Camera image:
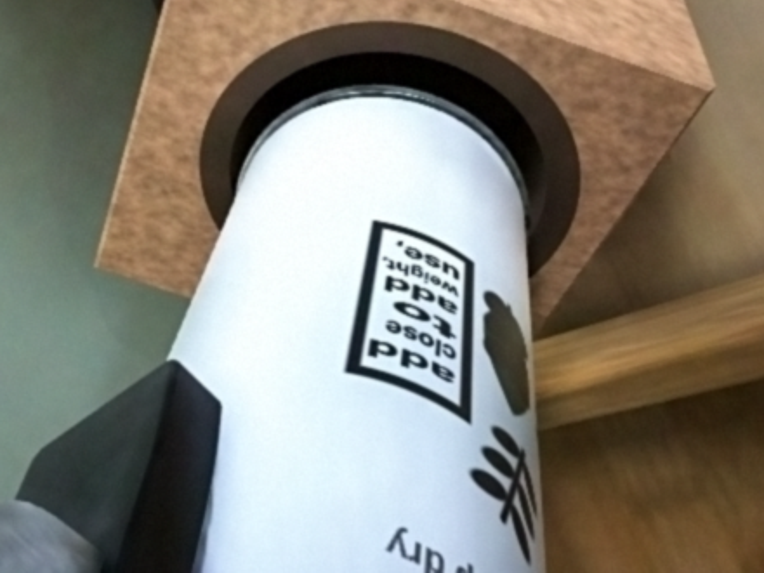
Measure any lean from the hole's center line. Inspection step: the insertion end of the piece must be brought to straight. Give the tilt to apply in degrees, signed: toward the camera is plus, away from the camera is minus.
8°
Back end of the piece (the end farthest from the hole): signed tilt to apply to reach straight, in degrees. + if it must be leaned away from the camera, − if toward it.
8°
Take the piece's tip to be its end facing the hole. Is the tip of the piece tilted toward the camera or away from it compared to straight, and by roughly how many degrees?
Away from the camera, 8°
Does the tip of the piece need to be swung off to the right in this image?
No.
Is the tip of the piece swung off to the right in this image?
Yes.
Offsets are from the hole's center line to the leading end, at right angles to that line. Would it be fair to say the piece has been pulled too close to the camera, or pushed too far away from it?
pushed
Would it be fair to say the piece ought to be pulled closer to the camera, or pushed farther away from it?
pulled
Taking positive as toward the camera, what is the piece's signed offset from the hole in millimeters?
-1 mm
